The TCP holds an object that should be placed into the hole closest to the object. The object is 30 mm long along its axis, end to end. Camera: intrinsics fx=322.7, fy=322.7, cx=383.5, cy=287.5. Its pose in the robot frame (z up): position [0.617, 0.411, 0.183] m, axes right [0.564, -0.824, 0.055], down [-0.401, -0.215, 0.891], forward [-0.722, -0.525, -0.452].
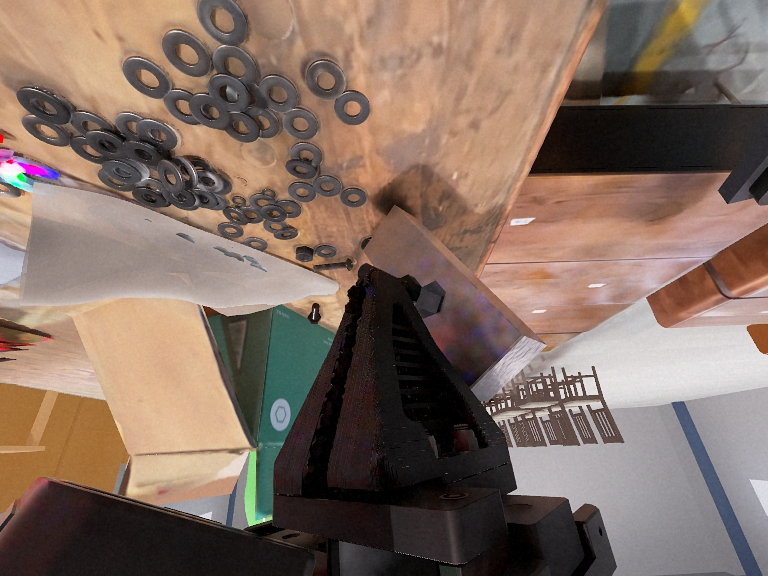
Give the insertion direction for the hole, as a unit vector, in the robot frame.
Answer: [-0.16, -0.99, 0.00]

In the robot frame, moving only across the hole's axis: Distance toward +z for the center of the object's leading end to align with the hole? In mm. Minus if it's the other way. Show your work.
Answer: Move toward the bottom of the picture ≈ -0.5 mm, along [-0.59, 0.09, 0.80]
Move further from the camera ≈ 2.0 mm, along [-0.79, 0.12, -0.60]
z: -0.5 × 0.8 + 2.0 × -0.6 = -1.6 mm
Final answer: -1.6

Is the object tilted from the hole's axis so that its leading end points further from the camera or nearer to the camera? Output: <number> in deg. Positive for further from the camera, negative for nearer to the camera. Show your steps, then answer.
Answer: If it were straight, the object would be seen about 46° from end-on
It's seen about 46° from end-on
Its tail end leans 46 - 46 = 0°
Final answer: 0

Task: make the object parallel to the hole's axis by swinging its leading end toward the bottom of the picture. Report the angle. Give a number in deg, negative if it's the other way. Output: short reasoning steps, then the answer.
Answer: Leading end at [410, 292]
30 mm back along its center line: [362, 271]
If it were straight, that would be at [361, 273]
The difference has a component of 2.5 px toward the top of the picture
At about 2.42 px/mm, that's 2.5 / 2.42 = 1.0 mm
Its tail end leans asin(1.0 / 30) = 2° that way, so its leading end points toward the bottom of the picture
Final answer: -2

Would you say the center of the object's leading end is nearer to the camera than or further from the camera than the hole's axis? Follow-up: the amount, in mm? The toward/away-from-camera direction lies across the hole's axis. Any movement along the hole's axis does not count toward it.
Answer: nearer, 2.0 mm

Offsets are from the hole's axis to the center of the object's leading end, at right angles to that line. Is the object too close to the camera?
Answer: Yes.

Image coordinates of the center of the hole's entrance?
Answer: [429, 299]

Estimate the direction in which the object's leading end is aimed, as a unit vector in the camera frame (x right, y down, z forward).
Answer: [0.71, 0.31, 0.63]

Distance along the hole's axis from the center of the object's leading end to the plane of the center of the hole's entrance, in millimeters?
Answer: 16.1 mm

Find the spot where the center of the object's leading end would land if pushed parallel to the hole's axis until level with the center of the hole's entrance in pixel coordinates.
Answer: [432, 301]

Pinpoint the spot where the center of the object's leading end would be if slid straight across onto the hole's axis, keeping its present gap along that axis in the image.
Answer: [408, 290]
